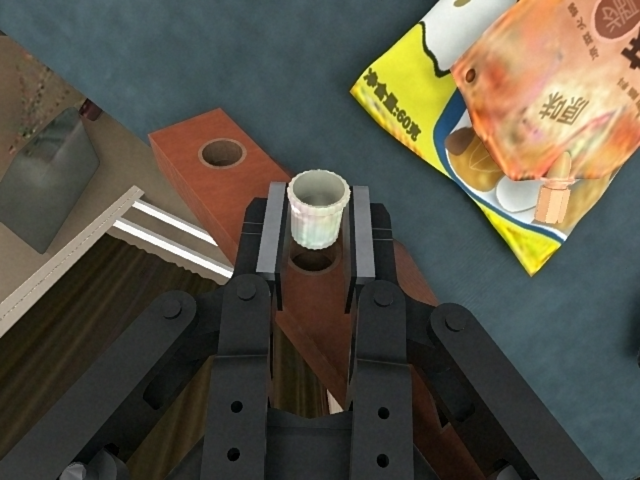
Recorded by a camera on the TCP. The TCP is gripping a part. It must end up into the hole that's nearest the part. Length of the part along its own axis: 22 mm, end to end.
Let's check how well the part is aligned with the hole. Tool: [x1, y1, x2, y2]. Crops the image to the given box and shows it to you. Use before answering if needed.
[250, 160, 410, 320]
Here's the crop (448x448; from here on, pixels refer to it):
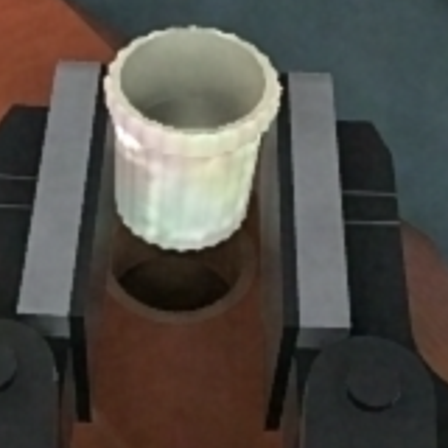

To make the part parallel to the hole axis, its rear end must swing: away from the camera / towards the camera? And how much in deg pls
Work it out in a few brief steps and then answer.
If it were straight, the part would be seen about 39° from end-on
It's seen about 42° from end-on
Its rear end leans 42 - 39 = 3° away from the camera, so its leading end points towards the camera
Final answer: 3° towards

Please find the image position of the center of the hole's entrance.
(175, 256)

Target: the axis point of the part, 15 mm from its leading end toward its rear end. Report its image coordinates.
(185, 122)

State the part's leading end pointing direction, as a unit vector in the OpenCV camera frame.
[-0.04, 0.66, 0.75]

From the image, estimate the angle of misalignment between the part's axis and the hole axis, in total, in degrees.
4
